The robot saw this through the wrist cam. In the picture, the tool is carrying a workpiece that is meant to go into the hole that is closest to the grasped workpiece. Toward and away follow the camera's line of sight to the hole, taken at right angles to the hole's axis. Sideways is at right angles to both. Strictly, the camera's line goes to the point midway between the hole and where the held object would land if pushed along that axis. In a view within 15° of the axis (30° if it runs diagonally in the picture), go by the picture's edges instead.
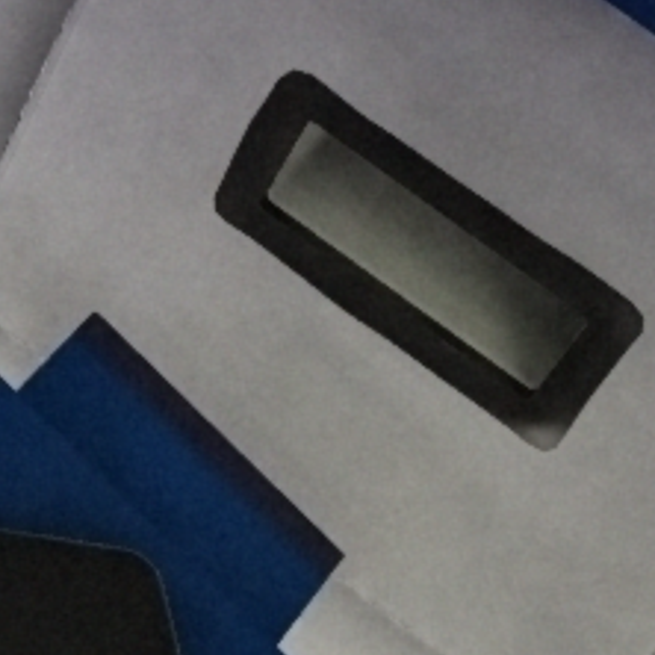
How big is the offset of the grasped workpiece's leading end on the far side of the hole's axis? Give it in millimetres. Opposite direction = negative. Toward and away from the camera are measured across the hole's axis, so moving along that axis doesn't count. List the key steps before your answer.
Leading end at (188, 461), hole at (419, 260)
Gap along the axis ≈ 19.6 mm
Pushed straight in, it lands at (348, 278)
Its miss has a component of 59.6 px farther from the camera
Scale that way ≈ 13.47 px/mm
Offset = 59.6 / 13.47 = 4.4 mm
=> 4.4

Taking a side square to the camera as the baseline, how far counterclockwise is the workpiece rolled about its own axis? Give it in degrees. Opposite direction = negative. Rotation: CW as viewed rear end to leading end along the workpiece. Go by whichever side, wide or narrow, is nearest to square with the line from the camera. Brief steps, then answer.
Across its leading end, its midline runs from (64, 340) to (310, 582)
Square to the camera, that would run from (57, 349) to (319, 574)
So it's rolled about 5° clockwise
=> -5

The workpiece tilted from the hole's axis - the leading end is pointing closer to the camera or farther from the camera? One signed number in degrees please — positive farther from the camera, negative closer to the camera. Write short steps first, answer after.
Leading end at (188, 461)
10 mm back along its center line: (96, 568)
If it were straight, that would be at (94, 568)
The difference has a component of 1.8 px closer to the camera
At about 12.93 px/mm, that's 1.8 / 12.93 = 0.1 mm
Its rear end leans asin(0.1 / 10) = 1° that way, so its leading end points farther from the camera
=> 1

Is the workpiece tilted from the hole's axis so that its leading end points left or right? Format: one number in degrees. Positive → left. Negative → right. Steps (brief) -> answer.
Leading end at (188, 461)
10 mm back along its center line: (96, 568)
If it were straight, that would be at (94, 568)
The difference has a component of 1.2 px right
At about 19.75 px/mm, that's 1.2 / 19.75 = 0.1 mm
Its rear end leans asin(0.1 / 10) = 1° that way, so its leading end points left
=> 1

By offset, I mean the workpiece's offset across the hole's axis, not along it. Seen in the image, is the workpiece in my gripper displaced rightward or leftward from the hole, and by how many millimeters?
Leftward, 2.4 mm

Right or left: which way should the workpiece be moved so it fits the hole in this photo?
right

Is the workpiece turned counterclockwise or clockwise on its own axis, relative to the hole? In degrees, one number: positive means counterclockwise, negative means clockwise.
-12
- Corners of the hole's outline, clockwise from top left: (307, 115), (591, 319), (528, 402), (255, 205)
